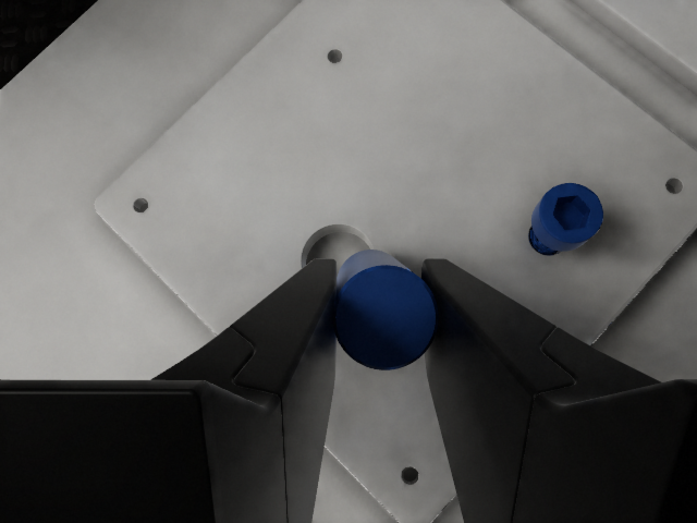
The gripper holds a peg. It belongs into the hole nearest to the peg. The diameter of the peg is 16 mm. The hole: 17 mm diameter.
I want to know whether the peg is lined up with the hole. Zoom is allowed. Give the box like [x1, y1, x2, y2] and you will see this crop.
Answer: [220, 110, 500, 390]
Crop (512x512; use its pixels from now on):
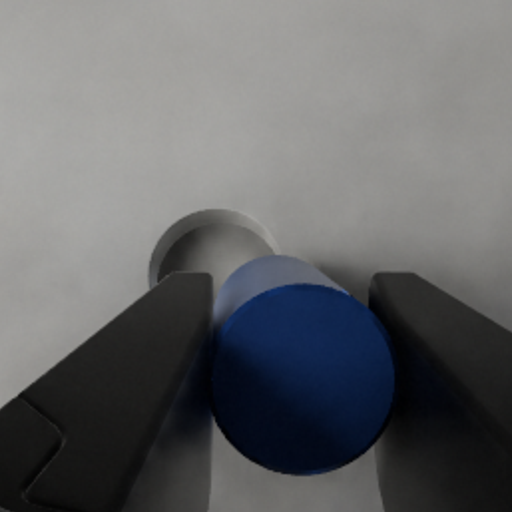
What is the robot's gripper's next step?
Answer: Tilt the peg's top 4° left and 16° up in the image, pivoting on its lower end. Shift the peg 8 mm left and 7 mm up in the image. Then push it straight in.
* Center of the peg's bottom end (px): (276, 318)
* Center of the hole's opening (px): (215, 273)
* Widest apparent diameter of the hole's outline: 133 px
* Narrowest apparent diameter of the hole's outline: 129 px
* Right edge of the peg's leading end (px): (340, 317)
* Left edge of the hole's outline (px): (148, 274)
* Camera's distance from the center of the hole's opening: 14.8 cm
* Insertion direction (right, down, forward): [0.07, 0.20, 0.98]
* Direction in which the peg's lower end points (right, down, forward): [-0.01, -0.07, 1.00]
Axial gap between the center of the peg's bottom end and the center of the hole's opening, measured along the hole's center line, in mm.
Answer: Can't tell exactly from nearly end-on: probably 0 to 10 mm. A look from the side would help.
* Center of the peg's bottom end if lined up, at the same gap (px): (212, 267)
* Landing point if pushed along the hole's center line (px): (277, 323)
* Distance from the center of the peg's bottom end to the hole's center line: 10 mm
